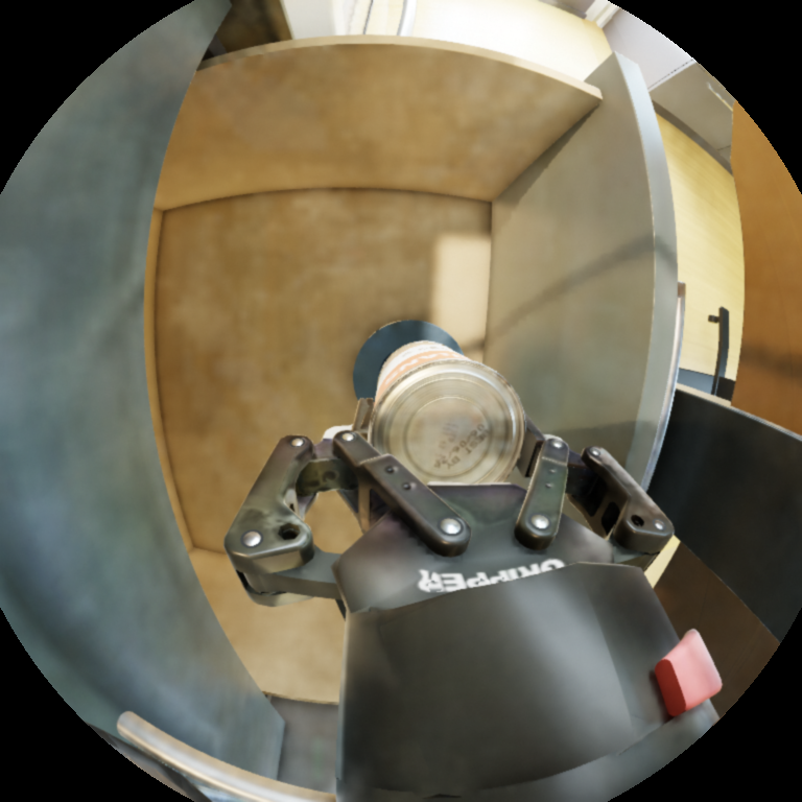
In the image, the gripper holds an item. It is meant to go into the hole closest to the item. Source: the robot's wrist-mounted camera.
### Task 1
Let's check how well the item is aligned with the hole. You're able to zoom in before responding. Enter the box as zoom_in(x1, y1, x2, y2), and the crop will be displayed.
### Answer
zoom_in(330, 290, 500, 460)
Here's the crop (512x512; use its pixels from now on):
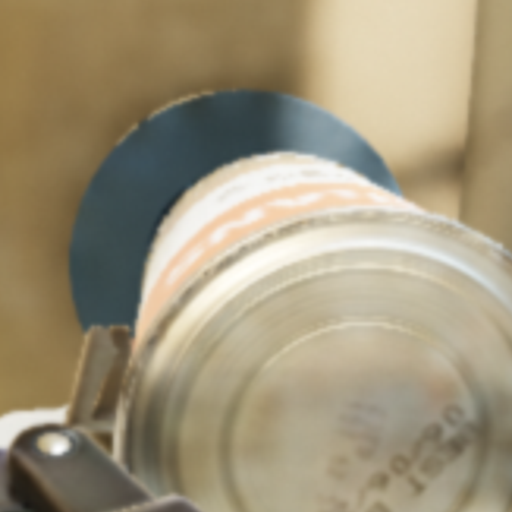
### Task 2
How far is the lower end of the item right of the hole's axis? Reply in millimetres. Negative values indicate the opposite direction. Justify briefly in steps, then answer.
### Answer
Leading end at (284, 295), hole at (245, 267)
Gap along the axis ≈ 106.9 mm
Pushed straight in, it lands at (246, 235)
Its miss has a component of 1.2 px right
Scale that way ≈ 2.63 px/mm
Offset = 1.2 / 2.63 = 0.5 mm
Answer: +0.5
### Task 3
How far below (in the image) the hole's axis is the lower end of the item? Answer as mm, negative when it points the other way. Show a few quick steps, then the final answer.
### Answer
Leading end at (284, 295), hole at (245, 267)
Gap along the axis ≈ 106.9 mm
Pushed straight in, it lands at (246, 235)
Its miss has a component of 32.0 px up in the image
Scale that way ≈ 2.62 px/mm
Offset = 32.0 / 2.62 = 12.2 mm
Answer: -12.2
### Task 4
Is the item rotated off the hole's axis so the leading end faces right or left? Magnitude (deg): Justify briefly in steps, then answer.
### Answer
Leading end at (284, 295)
50 mm back along its center line: (308, 346)
If it were straight, that would be at (314, 344)
The difference has a component of 6.1 px left
At about 4.61 px/mm, that's 6.1 / 4.61 = 1.3 mm
Its back end leans asin(1.3 / 50) = 1° that way, so its leading end points right
Answer: right, 1°
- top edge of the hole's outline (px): (245, 167)
